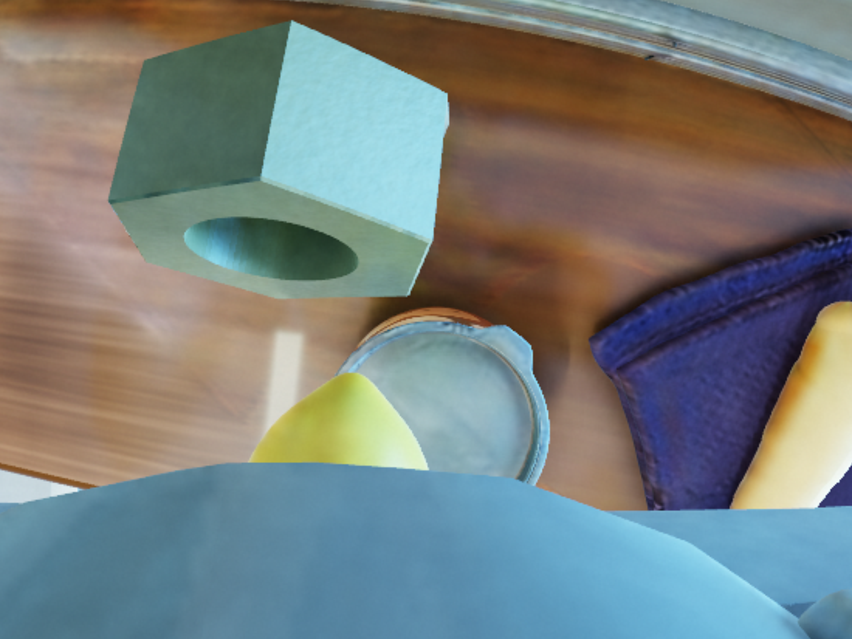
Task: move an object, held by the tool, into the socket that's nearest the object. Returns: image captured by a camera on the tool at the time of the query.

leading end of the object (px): (353, 372)
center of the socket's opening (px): (271, 251)
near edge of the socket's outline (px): (269, 219)
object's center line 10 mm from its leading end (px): (347, 420)
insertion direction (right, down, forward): [0.14, -0.98, 0.10]
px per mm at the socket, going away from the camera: 1.5
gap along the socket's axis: 23.9 mm
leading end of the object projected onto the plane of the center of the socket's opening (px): (368, 264)
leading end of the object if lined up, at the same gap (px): (253, 358)
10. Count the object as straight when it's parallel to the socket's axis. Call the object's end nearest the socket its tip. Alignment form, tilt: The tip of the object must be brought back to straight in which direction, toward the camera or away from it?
The tip must be brought back 2° away from the camera.
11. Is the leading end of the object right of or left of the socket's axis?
right
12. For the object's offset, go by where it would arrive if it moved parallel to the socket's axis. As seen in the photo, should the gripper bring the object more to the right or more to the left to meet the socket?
It should bring it more to the left.
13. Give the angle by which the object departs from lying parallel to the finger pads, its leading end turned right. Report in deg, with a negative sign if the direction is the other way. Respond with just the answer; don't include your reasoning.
7
